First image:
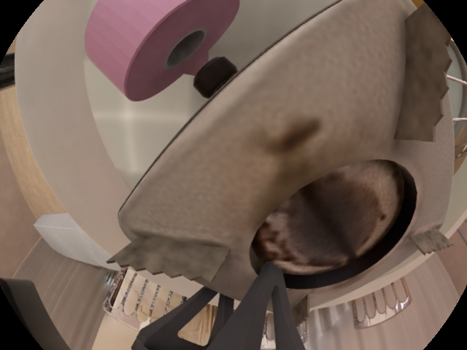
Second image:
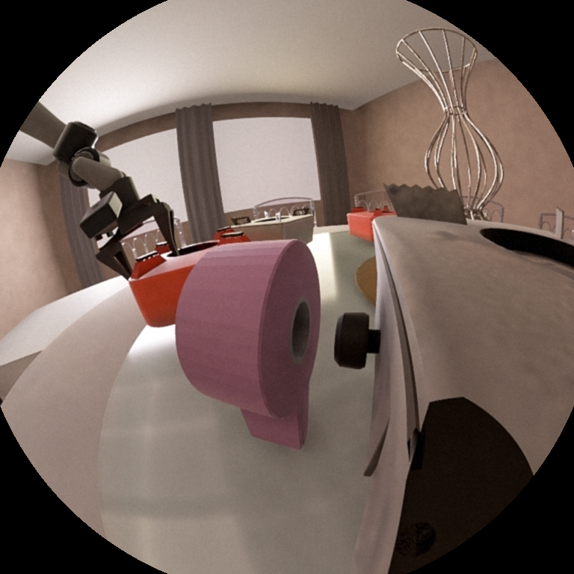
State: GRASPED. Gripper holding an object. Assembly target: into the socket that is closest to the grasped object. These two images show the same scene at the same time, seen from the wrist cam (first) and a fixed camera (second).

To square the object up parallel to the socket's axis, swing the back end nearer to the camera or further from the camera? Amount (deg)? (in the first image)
0.5° further
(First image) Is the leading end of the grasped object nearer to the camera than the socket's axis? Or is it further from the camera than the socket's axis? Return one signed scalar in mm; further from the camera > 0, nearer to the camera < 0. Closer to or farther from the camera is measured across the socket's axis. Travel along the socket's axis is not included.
2.0
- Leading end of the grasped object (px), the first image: (206, 68)
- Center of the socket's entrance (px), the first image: (185, 48)
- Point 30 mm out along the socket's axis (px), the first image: (231, 92)
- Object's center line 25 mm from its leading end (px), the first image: (243, 106)
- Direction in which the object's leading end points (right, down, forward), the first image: [-0.69, -0.65, -0.32]
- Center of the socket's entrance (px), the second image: (302, 330)
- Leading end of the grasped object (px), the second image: (337, 339)
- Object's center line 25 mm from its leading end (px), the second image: (405, 342)
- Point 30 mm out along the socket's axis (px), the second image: (383, 336)
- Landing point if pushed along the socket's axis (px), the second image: (301, 335)
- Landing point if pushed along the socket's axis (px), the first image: (186, 50)
